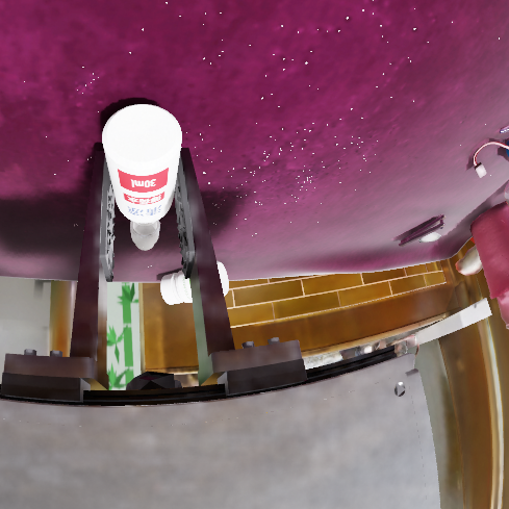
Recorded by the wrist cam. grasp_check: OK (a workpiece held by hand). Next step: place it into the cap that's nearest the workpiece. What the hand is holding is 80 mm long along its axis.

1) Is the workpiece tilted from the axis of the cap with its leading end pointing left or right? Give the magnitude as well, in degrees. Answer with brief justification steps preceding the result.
Leading end at [145, 214]
50 mm back along its center line: [143, 172]
If it were straight, that would be at [145, 160]
The difference has a component of 2.1 px left
At about 2.33 px/mm, that's 2.1 / 2.33 = 0.9 mm
Its rear end leans asin(0.9 / 50) = 1° that way, so its leading end points right
So: right, 1 deg

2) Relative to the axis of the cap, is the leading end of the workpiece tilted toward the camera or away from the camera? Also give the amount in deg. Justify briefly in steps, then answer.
If it were straight, the workpiece would be seen about 28° from end-on
It's seen about 21° from end-on
Its rear end leans 28 - 21 = 7° toward the camera, so its leading end points away from the camera
So: away, 7 deg

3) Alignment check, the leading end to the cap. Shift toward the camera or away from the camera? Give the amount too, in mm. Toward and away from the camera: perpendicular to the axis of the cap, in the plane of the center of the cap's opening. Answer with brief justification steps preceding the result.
Leading end at [145, 214], cap at [145, 224]
Gap along the axis ≈ 19.8 mm
Pushed straight in, it lands at [144, 229]
Its miss has a component of 5.0 px toward the camera
Scale that way ≈ 1.47 px/mm
Offset = 5.0 / 1.47 = 3.4 mm
So: away, 3.4 mm

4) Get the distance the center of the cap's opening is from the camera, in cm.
21.0 cm
